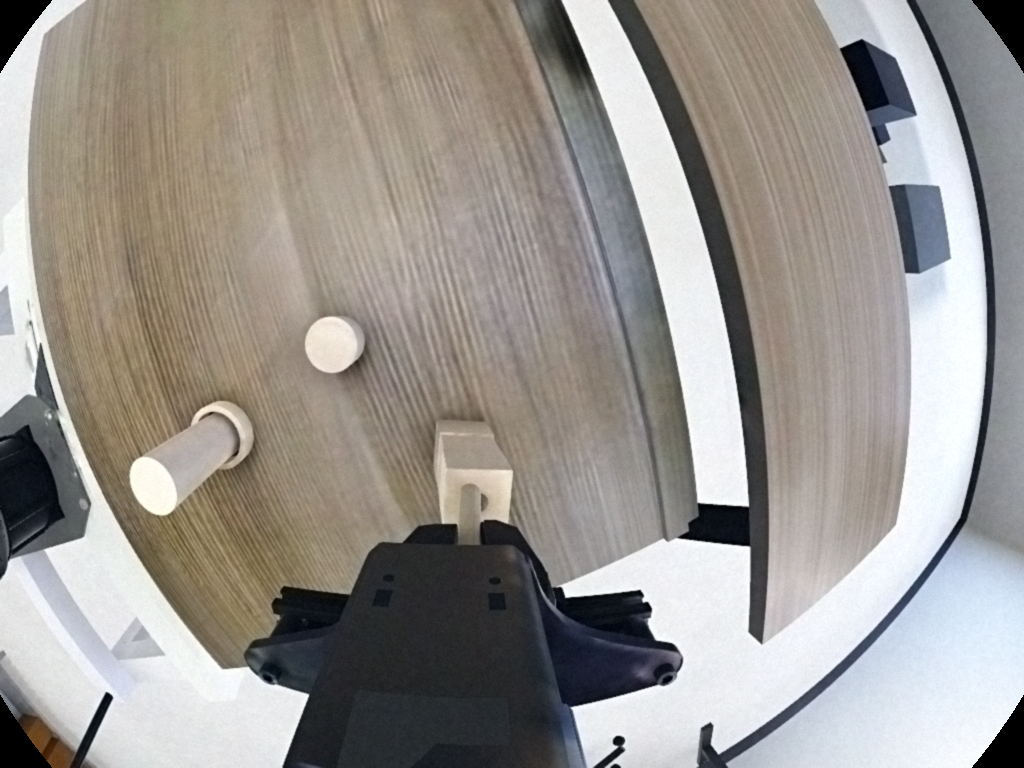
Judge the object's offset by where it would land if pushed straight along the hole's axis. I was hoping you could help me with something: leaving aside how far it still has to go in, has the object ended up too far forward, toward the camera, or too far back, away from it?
forward
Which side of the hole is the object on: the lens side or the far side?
the lens side
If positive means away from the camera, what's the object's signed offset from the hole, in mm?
-7.5 mm
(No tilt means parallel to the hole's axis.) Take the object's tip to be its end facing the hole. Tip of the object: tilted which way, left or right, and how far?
9° to the right
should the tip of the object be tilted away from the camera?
yes
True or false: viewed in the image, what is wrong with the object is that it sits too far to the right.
False
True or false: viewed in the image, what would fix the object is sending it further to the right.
True
